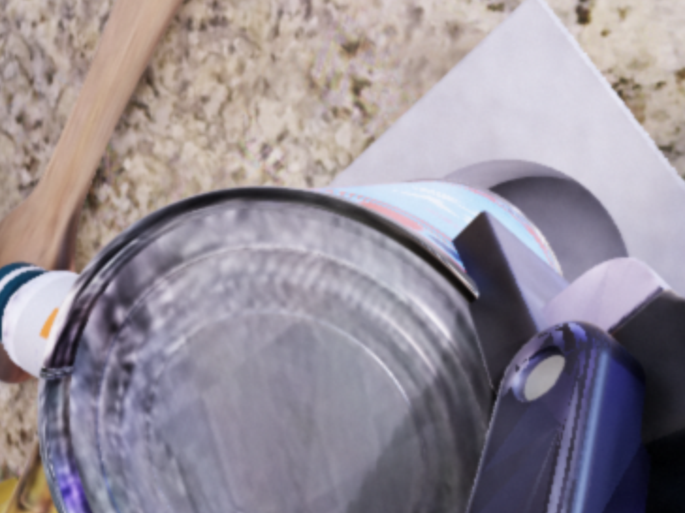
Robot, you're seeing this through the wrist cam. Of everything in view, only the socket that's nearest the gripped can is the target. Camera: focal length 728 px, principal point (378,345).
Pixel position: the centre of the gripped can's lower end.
(430,315)
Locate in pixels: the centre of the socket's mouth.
(494,293)
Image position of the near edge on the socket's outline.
(632,287)
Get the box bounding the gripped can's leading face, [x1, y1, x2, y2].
[305, 178, 568, 440]
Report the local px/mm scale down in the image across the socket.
3.5
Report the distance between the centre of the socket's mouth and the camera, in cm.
21.4 cm
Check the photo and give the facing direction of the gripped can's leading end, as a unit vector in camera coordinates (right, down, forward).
[0.26, -0.23, 0.94]
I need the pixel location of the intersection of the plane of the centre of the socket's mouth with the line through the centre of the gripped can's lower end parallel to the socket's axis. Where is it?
(452,313)
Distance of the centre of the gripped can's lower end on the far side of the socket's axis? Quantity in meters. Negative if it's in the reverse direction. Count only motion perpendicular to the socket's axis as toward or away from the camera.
0.014
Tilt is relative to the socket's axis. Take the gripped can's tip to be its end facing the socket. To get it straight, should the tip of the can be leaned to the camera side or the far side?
Lean it 12° to the camera side.
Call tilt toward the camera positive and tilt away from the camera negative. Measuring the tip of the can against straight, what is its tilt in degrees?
-12°
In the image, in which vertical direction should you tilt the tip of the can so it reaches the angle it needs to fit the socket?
Down
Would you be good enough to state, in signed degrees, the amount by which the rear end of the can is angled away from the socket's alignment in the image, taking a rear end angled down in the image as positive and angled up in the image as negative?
+9°
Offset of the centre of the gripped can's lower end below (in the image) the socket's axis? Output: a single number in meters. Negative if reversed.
0.005
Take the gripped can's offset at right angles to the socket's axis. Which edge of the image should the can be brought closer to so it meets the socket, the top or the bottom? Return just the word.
top
